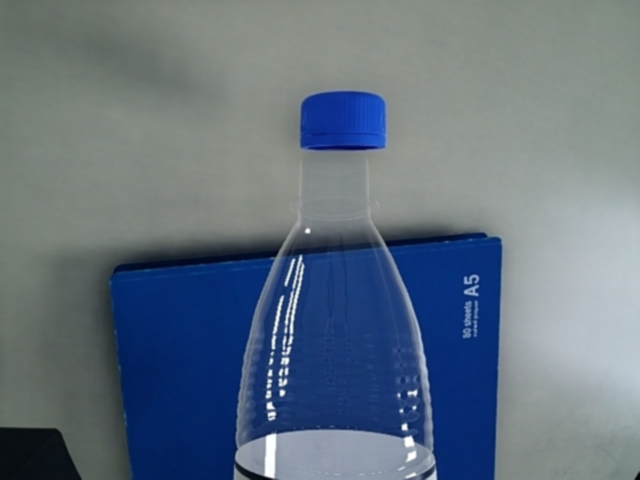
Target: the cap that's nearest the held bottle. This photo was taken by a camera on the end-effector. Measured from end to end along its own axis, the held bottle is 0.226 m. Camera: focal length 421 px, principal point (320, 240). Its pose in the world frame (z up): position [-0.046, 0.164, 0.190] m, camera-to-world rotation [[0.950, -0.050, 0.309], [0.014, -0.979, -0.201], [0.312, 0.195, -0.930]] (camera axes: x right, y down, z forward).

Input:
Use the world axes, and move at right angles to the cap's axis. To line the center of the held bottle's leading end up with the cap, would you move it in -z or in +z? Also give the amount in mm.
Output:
0.9 mm +z
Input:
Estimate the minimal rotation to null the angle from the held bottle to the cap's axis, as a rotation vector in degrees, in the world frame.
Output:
[20, 0, 7]
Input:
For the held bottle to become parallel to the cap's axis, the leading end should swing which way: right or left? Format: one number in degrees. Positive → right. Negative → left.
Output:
0
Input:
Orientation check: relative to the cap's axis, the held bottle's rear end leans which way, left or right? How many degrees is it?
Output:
0 deg
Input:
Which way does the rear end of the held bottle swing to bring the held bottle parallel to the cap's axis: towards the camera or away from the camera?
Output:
away
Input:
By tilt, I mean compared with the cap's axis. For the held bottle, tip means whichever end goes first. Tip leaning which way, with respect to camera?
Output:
Away from the camera.
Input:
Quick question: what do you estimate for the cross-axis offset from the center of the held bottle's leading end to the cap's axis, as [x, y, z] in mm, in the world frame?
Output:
[3.2, 0.1, 0.9]
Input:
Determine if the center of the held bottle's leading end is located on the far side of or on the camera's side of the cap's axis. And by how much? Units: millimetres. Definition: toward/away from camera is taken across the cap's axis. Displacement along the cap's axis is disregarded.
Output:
Unclear from this view: probably between 19.0 mm to the camera's side and 2.0 mm to the far side. I'd look again from closer, or from another side.
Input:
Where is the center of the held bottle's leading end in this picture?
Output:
(334, 163)
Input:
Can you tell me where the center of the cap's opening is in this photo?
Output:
(343, 147)
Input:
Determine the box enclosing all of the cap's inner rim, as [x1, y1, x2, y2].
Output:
[307, 145, 378, 150]
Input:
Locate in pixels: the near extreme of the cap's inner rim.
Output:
(343, 145)
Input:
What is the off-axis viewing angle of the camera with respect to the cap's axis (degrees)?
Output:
86
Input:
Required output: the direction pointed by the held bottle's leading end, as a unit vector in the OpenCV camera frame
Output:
[0.01, -0.98, 0.22]
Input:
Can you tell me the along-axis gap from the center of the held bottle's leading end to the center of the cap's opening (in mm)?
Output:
5.6
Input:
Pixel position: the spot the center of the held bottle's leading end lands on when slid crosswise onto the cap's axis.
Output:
(342, 163)
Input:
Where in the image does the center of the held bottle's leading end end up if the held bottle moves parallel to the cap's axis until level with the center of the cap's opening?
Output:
(334, 147)
